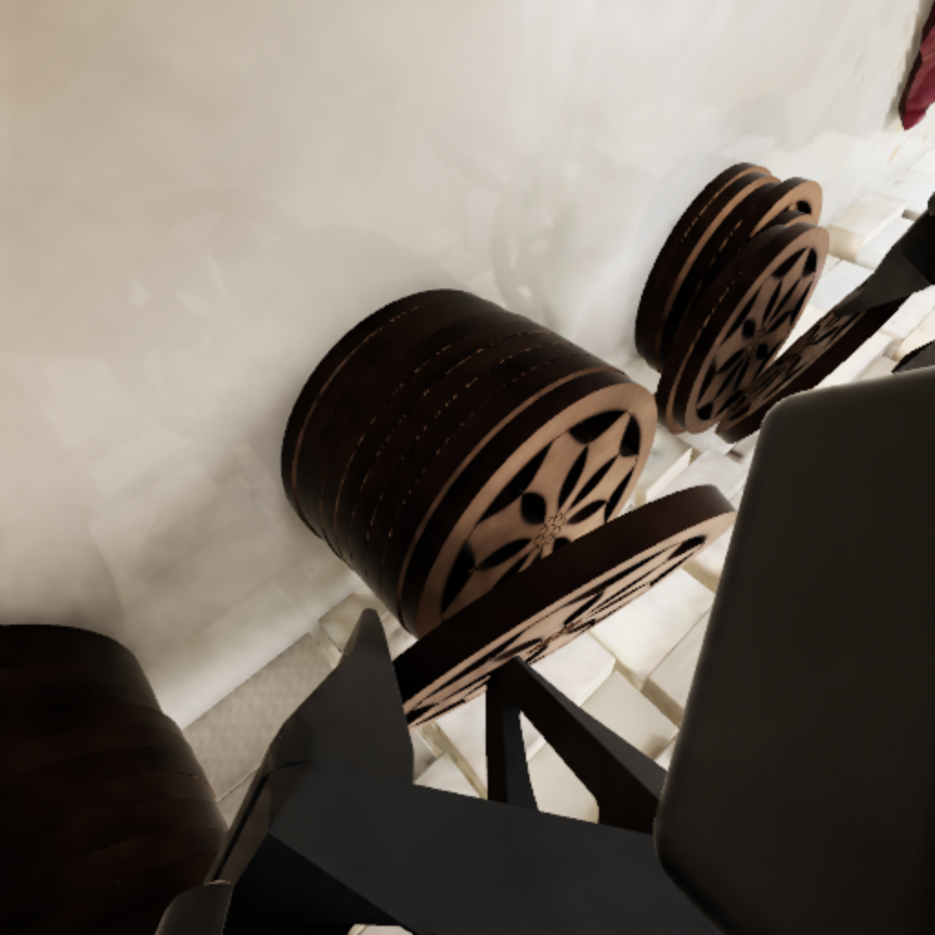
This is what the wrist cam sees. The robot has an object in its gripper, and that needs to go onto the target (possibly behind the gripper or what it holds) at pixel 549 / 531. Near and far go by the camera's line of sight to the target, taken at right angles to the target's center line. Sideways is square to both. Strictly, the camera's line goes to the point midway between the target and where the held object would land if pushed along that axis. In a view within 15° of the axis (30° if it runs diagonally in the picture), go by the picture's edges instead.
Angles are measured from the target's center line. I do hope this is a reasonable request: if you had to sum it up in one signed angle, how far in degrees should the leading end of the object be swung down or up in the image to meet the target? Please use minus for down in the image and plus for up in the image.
-16°
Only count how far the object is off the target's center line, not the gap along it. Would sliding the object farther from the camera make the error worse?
No
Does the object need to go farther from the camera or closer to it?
Farther from the camera, by 31.9 mm.
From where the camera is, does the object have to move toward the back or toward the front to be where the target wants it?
back
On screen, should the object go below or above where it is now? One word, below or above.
above
